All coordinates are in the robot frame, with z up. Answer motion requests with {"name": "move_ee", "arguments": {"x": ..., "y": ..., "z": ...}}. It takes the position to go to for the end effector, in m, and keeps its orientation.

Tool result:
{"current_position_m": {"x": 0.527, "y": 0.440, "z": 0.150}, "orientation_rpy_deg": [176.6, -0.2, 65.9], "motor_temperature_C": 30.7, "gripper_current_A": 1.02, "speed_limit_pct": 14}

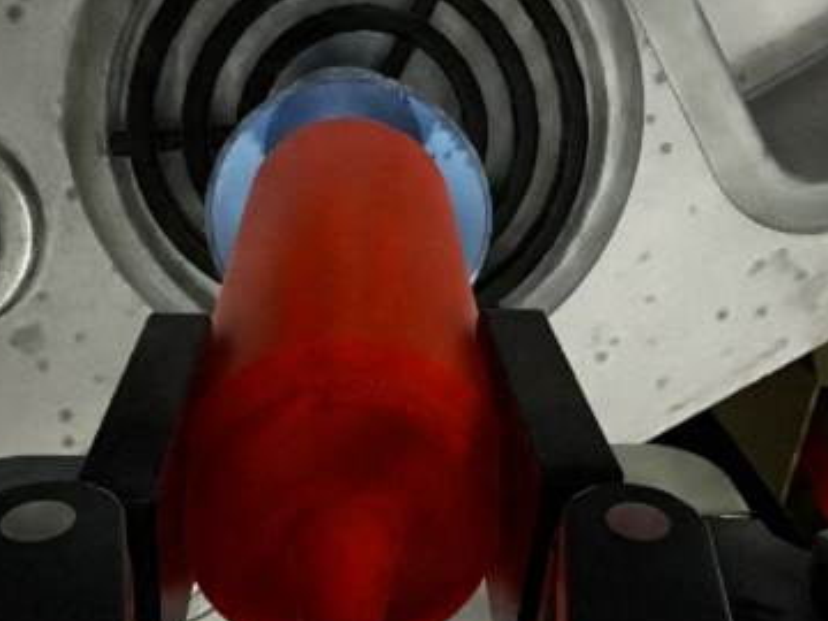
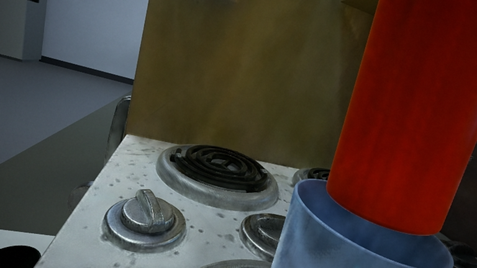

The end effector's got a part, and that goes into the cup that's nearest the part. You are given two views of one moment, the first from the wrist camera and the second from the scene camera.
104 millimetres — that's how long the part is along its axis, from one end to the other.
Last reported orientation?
[176.6, -0.2, 65.9]

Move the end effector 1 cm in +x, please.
{"name": "move_ee", "arguments": {"x": 0.537, "y": 0.440, "z": 0.150}}
